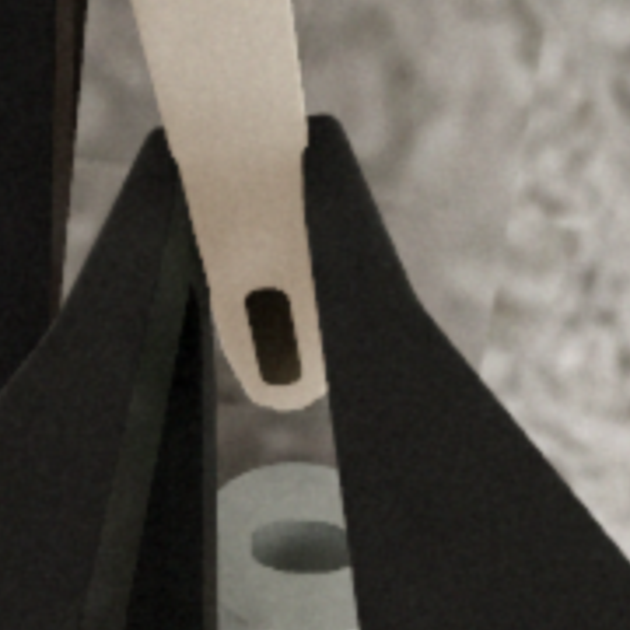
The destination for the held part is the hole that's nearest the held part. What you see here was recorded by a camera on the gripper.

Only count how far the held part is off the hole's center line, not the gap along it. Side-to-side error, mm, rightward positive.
-5 mm

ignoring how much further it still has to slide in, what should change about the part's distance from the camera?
make it closer

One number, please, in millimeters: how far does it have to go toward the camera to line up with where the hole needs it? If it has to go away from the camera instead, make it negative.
+2 mm

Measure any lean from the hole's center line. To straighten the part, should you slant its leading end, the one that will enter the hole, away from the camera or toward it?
toward

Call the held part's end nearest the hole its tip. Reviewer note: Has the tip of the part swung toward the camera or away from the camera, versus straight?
The tip has swung 11° away from the camera.

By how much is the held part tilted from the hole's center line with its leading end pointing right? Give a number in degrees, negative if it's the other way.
11

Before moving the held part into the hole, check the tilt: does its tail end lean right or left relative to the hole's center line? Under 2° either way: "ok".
left
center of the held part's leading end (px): (289, 399)
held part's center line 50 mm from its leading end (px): (230, 90)
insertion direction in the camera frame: [-0.17, 0.64, 0.75]
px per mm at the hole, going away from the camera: 6.3
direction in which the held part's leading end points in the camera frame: [0.04, 0.51, 0.86]
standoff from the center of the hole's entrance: 25 mm
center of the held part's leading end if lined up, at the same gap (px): (329, 418)
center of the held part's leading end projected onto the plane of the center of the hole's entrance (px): (268, 528)
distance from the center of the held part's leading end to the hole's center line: 5 mm
